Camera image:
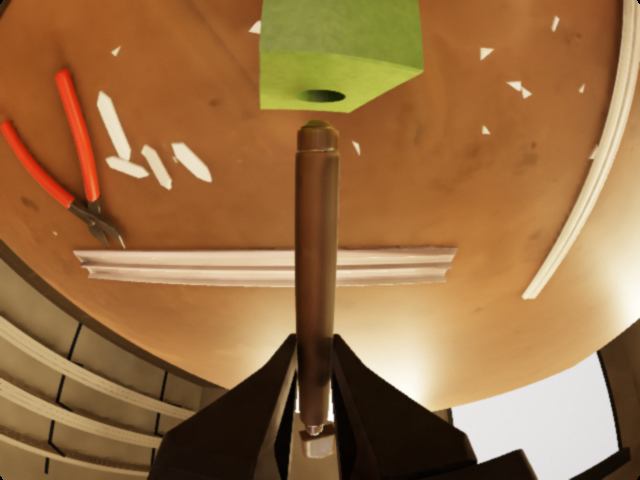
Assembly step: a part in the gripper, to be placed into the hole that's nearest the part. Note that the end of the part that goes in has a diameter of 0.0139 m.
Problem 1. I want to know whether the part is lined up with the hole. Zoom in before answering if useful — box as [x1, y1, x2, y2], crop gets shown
[220, 40, 460, 280]
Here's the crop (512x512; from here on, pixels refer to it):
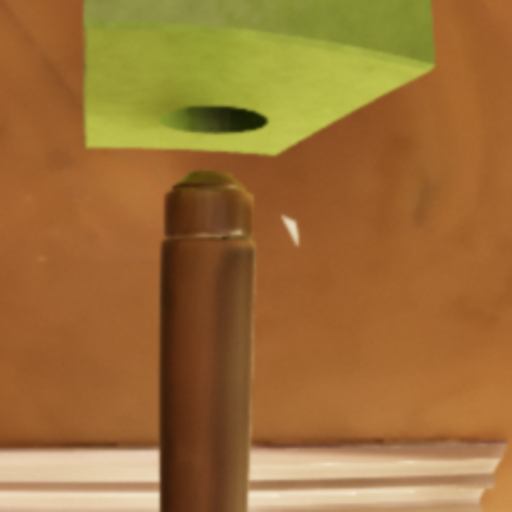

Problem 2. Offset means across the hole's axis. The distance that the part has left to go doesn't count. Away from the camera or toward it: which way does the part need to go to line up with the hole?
toward

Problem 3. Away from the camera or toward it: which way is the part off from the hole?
away

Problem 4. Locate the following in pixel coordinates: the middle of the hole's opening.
[213, 120]

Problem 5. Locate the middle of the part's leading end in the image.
[209, 173]

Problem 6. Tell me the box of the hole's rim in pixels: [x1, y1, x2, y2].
[157, 106, 268, 133]

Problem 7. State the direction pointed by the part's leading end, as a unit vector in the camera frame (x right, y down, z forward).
[0.02, -0.96, -0.28]

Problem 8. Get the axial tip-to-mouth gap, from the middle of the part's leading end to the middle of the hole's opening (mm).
7.0 mm

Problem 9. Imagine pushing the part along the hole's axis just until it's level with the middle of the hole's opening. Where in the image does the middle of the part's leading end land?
[210, 128]

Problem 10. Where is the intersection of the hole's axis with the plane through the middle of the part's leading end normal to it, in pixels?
[212, 167]
